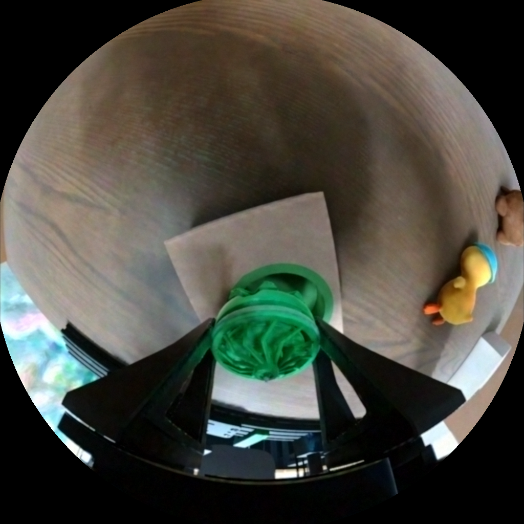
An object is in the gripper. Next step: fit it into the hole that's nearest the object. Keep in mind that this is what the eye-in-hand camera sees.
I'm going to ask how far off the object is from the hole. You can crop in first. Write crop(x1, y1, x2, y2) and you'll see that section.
crop(150, 190, 390, 430)
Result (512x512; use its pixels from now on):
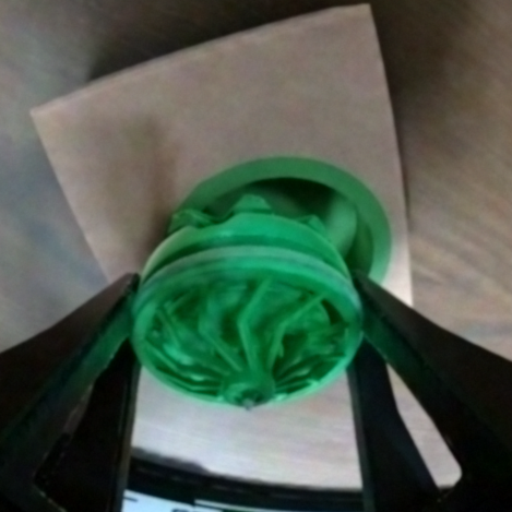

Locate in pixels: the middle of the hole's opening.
[278, 267]

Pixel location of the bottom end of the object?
[244, 277]

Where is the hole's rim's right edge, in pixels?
[374, 254]

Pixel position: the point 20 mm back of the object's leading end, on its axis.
[246, 337]

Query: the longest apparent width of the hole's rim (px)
194

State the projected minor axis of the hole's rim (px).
157

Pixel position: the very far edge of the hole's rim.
[283, 335]

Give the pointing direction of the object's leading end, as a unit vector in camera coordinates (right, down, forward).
[-0.01, -0.41, 0.91]

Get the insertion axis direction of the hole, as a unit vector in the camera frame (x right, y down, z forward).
[-0.01, -0.33, 0.94]

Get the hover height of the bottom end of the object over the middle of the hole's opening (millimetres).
3.7

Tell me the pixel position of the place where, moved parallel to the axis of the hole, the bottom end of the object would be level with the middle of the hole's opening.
[244, 269]

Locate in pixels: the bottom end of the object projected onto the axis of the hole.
[280, 275]

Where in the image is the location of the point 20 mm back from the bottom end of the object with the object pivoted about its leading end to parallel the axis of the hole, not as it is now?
[246, 332]

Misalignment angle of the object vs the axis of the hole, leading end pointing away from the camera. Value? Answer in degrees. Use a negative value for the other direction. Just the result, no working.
-5

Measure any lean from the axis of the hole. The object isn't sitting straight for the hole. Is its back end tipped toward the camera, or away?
Away

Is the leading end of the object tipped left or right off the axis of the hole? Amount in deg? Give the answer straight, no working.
1° right
